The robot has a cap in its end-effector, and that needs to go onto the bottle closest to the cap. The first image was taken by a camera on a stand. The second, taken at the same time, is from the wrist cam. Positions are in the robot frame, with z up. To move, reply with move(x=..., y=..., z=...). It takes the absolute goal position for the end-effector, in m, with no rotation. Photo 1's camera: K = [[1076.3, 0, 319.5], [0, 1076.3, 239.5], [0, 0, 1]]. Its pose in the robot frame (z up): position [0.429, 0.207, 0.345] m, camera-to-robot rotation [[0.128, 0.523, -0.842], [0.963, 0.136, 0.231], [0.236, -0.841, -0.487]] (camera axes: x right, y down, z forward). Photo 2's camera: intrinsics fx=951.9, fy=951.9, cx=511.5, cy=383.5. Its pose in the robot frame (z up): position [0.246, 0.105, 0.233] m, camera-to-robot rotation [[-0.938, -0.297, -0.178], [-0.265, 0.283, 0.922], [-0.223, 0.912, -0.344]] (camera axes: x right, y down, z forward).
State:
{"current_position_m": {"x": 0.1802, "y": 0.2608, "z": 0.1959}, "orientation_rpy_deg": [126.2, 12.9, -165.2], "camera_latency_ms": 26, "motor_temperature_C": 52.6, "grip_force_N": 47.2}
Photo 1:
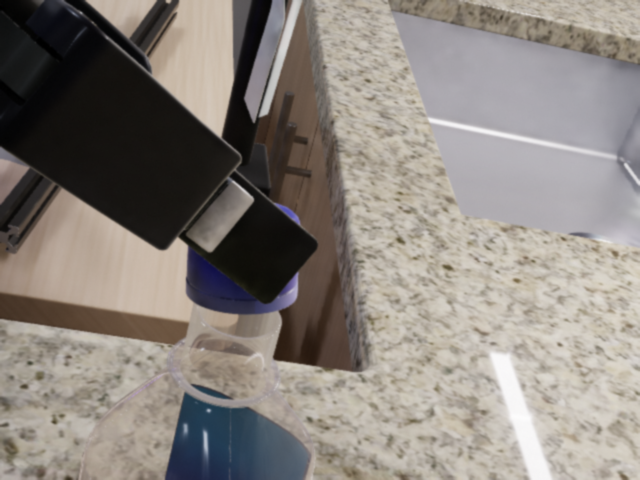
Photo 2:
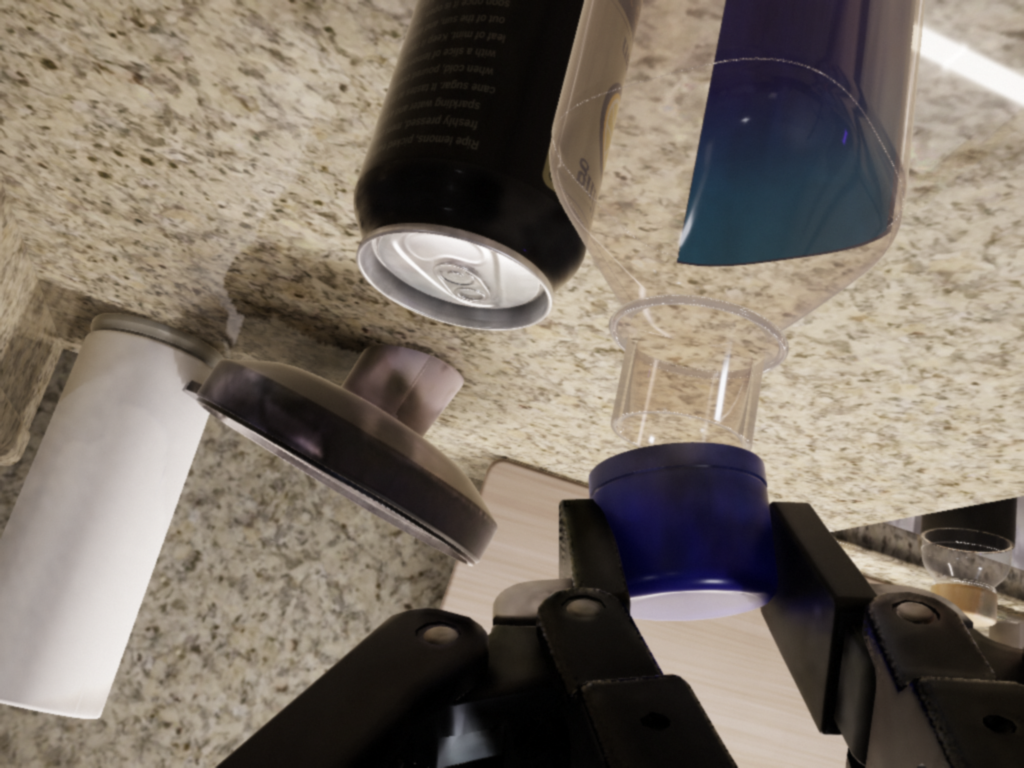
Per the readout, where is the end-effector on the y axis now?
0.2608
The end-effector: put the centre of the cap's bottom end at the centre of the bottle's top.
move(x=0.1804, y=0.2611, z=0.1890)
